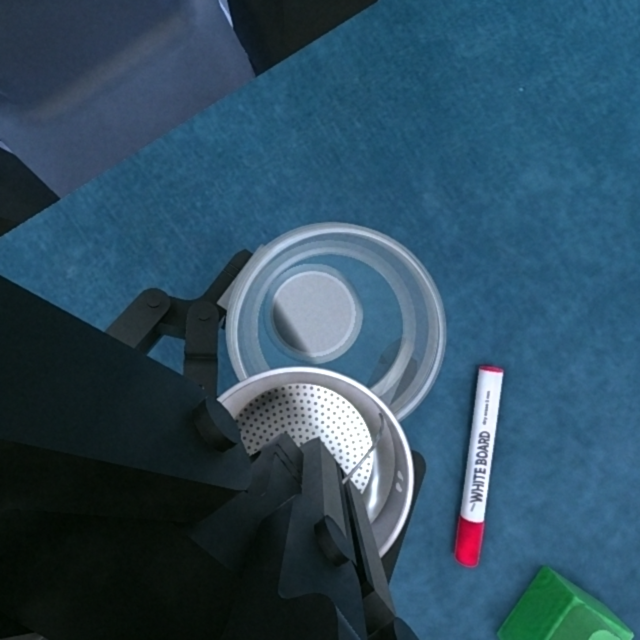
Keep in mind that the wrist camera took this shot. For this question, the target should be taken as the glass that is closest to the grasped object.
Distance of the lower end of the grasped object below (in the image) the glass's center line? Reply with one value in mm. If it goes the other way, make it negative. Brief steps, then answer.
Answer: Leading end at [298, 457], glass at [339, 334]
Gap along the axis ≈ 13.0 mm
Pushed straight in, it lands at [297, 440]
Its miss has a component of 105.6 px toward the bottom of the picture
Scale that way ≈ 3.54 px/mm
Offset = 105.6 / 3.54 = 29.8 mm
=> 29.8
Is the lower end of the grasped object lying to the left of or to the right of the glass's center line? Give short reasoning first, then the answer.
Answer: Leading end at [298, 457], glass at [339, 334]
Gap along the axis ≈ 13.0 mm
Pushed straight in, it lands at [297, 440]
Its miss has a component of 41.8 px to the left
Scale that way ≈ 3.56 px/mm
Offset = 41.8 / 3.56 = 11.7 mm
=> Left
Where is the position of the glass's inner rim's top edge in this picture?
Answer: [339, 234]
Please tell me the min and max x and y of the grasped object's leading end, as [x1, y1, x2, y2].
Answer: [213, 374, 381, 538]
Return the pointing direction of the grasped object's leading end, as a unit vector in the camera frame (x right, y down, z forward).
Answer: [-0.06, -0.06, 1.00]
